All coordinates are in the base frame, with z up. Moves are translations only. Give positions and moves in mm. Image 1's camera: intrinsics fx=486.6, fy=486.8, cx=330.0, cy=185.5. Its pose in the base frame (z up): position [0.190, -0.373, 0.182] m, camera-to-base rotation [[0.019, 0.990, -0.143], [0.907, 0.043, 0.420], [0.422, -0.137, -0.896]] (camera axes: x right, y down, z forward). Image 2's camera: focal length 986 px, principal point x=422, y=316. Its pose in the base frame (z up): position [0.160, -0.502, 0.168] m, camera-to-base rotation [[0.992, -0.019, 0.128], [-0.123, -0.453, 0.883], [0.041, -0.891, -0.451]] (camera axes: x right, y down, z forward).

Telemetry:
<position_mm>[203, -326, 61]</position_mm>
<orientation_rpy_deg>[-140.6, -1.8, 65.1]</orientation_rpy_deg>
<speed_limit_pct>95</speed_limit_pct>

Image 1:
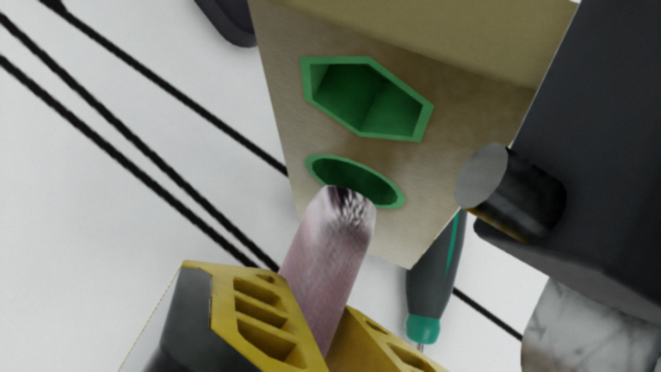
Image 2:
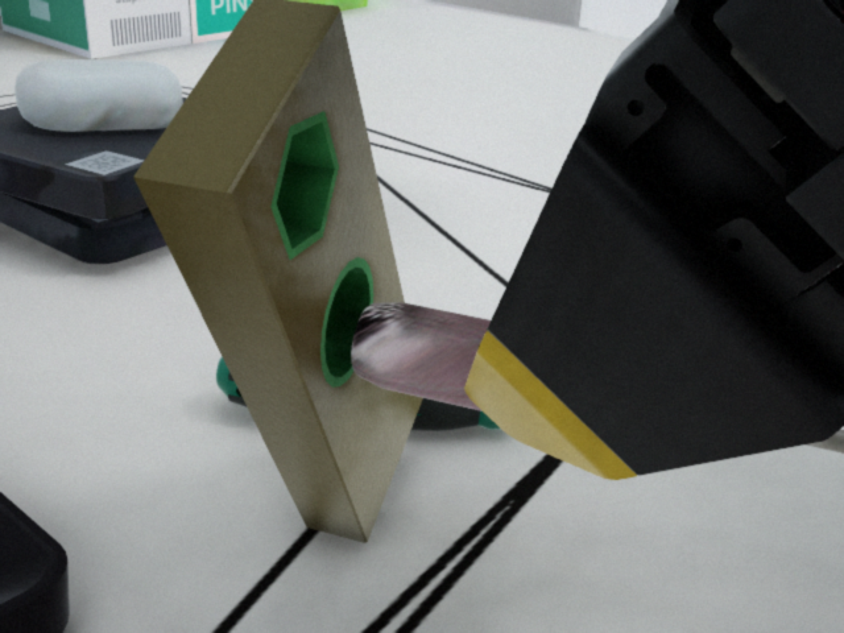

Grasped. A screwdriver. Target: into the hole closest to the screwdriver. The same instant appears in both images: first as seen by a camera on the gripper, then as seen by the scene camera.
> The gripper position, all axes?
[203, -326, 61]
